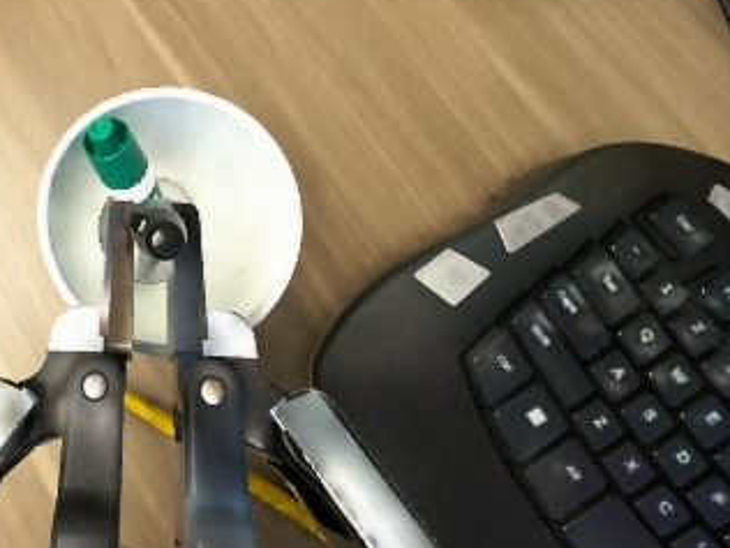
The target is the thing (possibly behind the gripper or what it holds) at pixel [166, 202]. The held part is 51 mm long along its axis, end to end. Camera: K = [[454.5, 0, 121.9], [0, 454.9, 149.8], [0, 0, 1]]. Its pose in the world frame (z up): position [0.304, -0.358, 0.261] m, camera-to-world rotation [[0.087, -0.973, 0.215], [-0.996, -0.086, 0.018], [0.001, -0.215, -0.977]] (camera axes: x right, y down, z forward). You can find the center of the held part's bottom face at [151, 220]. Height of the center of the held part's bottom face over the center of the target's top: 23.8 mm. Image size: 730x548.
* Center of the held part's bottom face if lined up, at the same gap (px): [174, 193]
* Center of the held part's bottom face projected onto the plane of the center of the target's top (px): [146, 225]
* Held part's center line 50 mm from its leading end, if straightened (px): [168, 202]
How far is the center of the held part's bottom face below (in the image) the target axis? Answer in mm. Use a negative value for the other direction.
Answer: +7.7
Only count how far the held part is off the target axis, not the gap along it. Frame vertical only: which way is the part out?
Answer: Toward the bottom
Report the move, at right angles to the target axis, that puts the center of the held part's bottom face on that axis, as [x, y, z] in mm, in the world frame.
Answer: [8.3, -6.2, 0.0]
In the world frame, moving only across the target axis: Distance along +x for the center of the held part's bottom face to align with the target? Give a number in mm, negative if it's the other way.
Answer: +8.3
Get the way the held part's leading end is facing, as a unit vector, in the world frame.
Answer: [0.13, 0.00, -0.99]
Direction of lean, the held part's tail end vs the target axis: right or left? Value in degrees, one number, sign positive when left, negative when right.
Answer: +1
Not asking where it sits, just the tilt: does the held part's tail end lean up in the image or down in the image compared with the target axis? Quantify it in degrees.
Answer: Down, 8°
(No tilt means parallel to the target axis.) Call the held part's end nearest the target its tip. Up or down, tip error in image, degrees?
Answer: Up 8°
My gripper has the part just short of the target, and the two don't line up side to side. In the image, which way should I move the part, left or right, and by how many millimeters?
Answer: Right, 6.9 mm
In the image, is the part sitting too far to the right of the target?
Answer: No
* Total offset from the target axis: 10.3 mm
